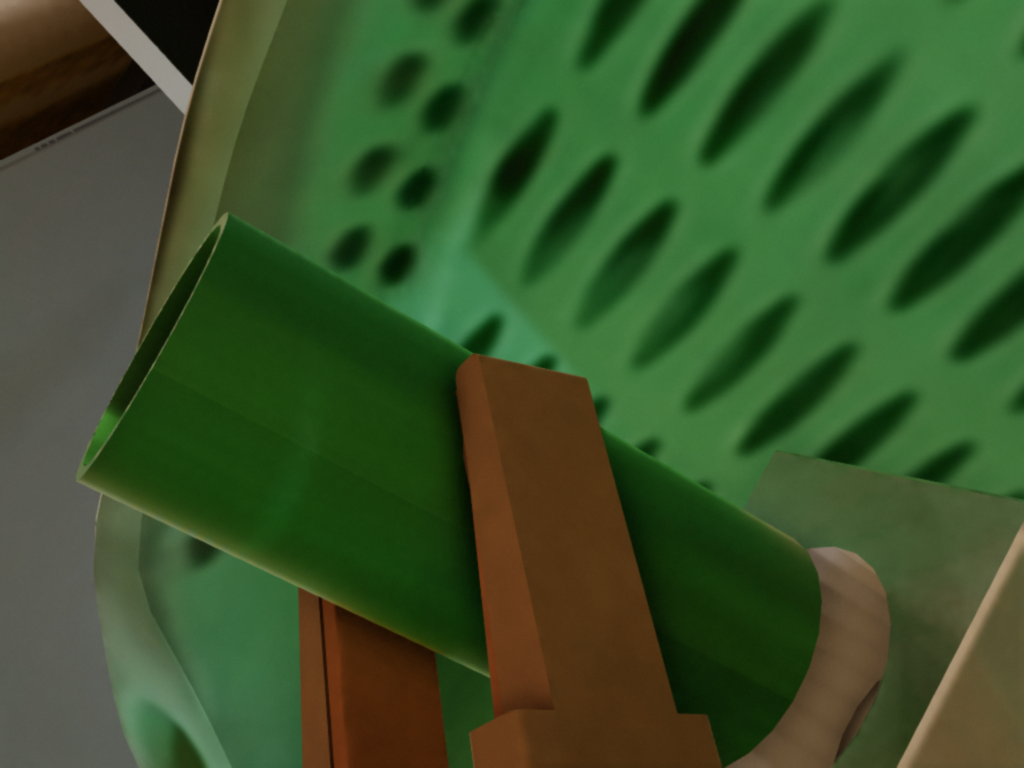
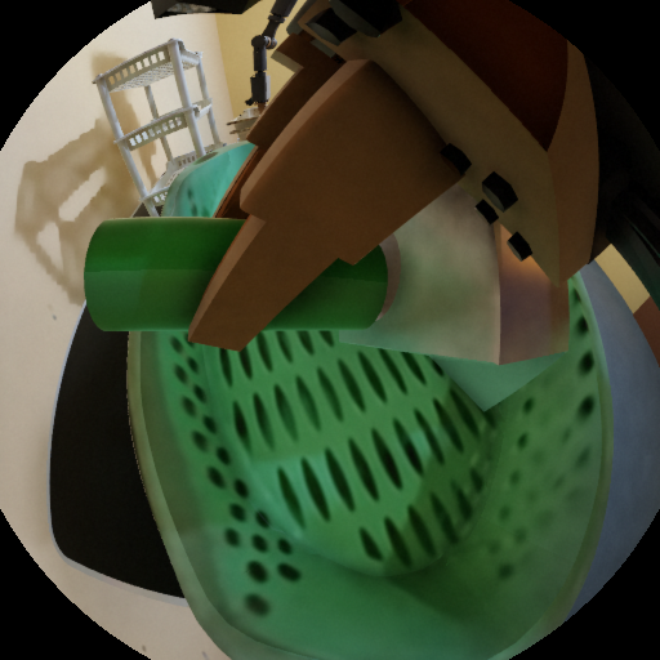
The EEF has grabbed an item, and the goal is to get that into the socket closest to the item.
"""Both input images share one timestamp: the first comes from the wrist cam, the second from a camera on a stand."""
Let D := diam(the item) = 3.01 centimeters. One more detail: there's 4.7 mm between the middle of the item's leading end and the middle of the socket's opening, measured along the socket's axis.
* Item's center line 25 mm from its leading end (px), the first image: [562, 559]
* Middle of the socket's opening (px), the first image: [779, 671]
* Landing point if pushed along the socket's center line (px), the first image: [758, 665]
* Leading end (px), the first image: [730, 648]
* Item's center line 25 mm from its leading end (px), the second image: [283, 277]
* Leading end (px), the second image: [359, 283]
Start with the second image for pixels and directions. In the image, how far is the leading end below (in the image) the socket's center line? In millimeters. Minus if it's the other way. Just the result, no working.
4.1
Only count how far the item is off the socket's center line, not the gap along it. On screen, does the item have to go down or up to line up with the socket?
Up
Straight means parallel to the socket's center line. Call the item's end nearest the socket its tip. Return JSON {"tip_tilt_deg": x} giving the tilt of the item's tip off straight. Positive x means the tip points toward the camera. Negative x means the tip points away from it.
{"tip_tilt_deg": -3}
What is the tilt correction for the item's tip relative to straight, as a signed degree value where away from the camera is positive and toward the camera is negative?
-3°
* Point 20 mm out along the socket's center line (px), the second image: [313, 266]
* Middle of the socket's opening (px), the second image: [371, 272]
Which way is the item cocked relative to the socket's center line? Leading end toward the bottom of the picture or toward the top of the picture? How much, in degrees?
0°
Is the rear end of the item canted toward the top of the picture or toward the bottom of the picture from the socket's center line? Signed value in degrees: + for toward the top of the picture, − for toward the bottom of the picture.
0
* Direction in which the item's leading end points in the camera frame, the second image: [0.91, 0.00, 0.41]
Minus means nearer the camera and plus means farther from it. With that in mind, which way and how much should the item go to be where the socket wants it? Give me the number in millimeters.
+1.4 mm
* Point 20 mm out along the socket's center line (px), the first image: [652, 593]
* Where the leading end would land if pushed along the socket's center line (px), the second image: [372, 284]
